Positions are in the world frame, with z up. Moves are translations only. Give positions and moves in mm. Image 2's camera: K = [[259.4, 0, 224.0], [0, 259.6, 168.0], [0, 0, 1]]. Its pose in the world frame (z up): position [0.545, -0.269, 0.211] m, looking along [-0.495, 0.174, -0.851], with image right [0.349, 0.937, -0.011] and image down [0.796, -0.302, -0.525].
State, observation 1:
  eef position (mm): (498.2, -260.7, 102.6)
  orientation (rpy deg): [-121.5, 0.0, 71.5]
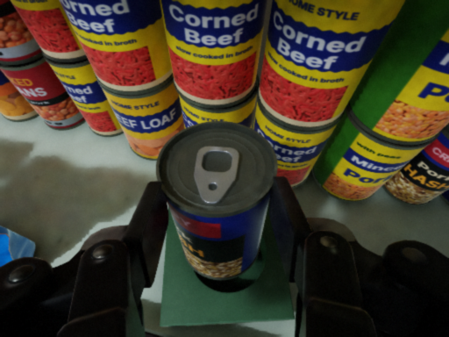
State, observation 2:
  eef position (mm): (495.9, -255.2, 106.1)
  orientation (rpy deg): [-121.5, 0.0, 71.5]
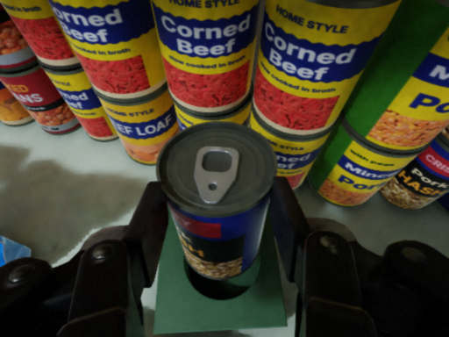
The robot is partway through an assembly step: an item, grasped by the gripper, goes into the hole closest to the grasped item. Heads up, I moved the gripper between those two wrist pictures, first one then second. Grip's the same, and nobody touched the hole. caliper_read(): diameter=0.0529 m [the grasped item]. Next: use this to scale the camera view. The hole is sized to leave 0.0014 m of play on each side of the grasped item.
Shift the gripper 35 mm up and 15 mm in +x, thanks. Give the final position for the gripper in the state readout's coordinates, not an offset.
(510.9, -255.2, 141.1)
